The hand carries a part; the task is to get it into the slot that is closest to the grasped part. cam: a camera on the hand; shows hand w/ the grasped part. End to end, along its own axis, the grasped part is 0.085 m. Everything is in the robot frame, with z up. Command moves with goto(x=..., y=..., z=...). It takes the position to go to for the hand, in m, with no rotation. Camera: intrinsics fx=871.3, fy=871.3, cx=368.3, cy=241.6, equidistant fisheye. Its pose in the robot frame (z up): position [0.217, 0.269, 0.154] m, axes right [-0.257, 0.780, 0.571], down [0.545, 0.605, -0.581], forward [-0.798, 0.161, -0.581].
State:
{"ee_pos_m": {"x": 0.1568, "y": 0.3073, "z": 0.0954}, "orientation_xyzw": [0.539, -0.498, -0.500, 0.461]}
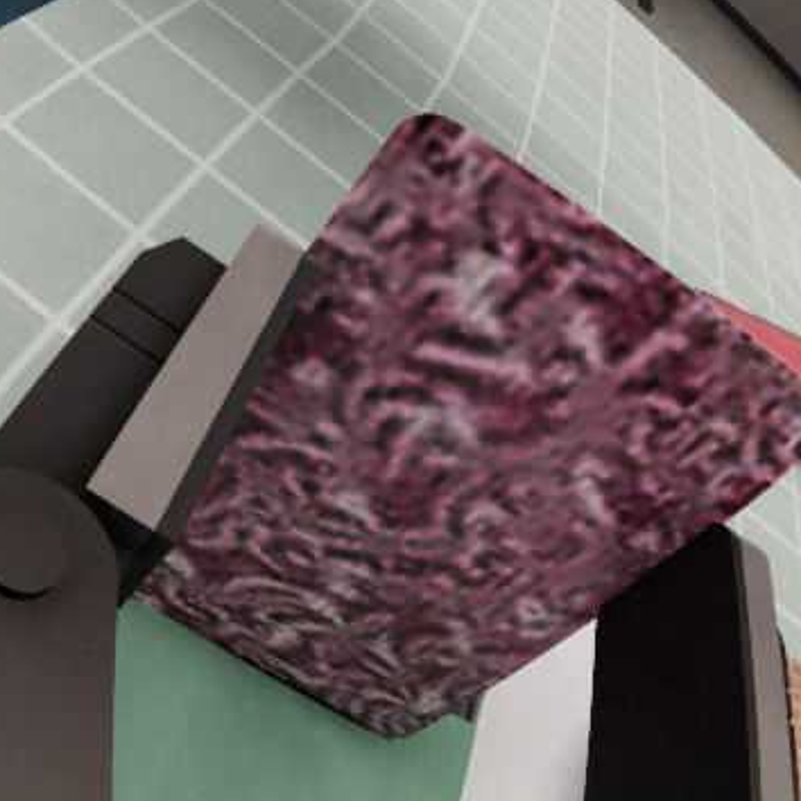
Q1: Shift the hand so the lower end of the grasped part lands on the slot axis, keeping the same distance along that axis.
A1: goto(x=0.1543, y=0.3037, z=0.0954)
